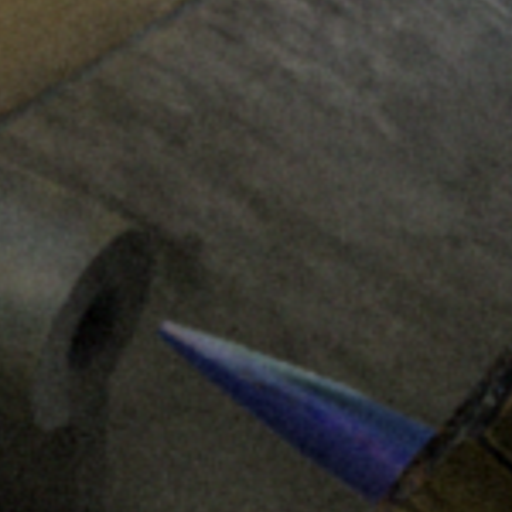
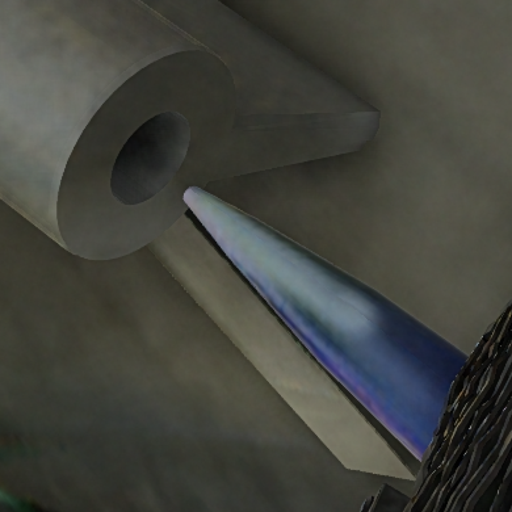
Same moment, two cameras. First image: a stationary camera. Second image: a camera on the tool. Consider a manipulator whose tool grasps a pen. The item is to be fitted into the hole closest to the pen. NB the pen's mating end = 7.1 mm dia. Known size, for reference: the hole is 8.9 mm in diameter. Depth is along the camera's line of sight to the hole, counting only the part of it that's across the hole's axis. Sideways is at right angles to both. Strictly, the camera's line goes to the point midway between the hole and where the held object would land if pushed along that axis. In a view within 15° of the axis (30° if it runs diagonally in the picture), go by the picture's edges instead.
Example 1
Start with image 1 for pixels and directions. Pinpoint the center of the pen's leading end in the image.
(161, 327)

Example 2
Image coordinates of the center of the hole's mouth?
(95, 328)

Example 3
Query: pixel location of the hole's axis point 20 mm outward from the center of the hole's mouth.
(283, 427)

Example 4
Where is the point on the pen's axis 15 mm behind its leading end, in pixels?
(300, 408)

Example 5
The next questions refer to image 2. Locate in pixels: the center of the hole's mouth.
(151, 159)

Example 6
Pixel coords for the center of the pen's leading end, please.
(188, 192)

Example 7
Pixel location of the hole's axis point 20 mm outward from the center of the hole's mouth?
(336, 294)

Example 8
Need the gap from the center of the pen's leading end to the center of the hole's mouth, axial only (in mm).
6.3 mm

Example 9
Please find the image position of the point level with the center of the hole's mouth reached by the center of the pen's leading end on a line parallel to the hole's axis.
(130, 149)

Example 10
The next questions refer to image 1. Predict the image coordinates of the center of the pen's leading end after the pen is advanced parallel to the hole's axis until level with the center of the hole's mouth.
(102, 297)

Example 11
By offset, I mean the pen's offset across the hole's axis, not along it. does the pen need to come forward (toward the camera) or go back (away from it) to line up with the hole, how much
back, 1.9 mm

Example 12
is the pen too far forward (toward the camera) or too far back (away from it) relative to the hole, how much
too far forward, 1.9 mm

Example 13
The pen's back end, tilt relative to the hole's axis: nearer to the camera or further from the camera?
Nearer

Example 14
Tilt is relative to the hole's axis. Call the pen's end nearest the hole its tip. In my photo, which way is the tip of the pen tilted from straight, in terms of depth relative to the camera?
Away from the camera

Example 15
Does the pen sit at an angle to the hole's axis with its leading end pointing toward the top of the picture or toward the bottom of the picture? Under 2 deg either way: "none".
Up

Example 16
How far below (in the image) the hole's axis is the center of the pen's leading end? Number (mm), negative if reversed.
-2.8

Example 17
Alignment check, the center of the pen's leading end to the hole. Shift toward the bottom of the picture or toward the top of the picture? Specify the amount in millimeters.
Down, 2.8 mm

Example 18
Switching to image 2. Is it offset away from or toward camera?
Toward

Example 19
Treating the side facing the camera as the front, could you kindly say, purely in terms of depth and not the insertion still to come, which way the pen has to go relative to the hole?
Toward the back
